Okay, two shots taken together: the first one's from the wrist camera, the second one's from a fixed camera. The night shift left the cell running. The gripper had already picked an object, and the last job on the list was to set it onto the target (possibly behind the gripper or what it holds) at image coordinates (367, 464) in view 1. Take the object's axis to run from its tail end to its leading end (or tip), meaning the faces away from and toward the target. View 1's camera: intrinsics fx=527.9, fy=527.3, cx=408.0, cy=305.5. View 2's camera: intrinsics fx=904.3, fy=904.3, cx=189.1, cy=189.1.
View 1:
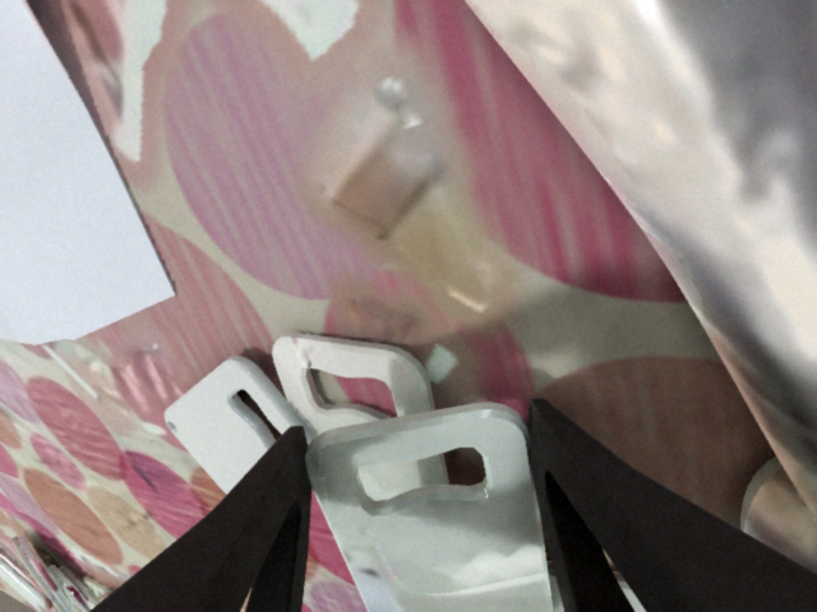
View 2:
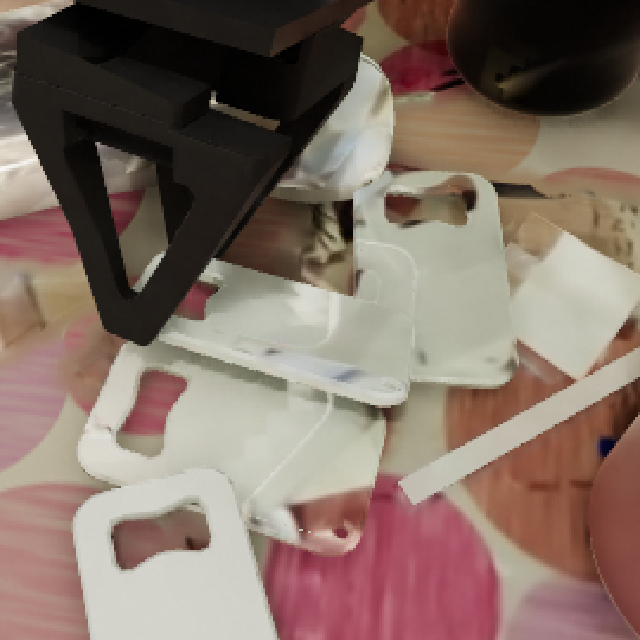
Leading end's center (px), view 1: (441, 536)
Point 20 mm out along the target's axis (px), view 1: (329, 518)
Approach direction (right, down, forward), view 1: [0.44, -0.49, 0.75]
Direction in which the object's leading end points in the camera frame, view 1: [-0.02, -0.51, 0.86]
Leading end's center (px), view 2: (269, 327)
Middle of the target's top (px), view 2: (232, 433)
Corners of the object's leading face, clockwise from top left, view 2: (160, 254), (414, 325), (404, 417), (109, 328)
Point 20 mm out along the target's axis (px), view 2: (232, 401)
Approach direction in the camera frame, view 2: [0.04, 0.64, 0.77]
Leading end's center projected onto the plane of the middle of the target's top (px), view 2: (268, 350)
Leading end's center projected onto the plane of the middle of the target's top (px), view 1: (461, 494)

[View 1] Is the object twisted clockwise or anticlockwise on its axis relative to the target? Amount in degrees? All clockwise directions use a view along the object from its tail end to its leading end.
2 degrees anticlockwise

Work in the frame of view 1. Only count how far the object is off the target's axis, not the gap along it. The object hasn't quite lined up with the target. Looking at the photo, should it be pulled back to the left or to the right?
It should be pulled back to the left.

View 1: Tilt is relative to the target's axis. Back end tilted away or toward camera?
toward

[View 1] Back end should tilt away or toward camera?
away

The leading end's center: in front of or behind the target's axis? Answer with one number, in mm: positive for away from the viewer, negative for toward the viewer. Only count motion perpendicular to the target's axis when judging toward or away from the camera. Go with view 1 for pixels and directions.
-12.9

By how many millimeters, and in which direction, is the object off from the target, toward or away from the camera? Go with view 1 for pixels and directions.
12.9 mm toward the camera

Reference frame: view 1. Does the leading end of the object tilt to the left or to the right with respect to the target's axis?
Left

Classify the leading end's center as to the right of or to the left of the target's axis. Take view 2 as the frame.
Right
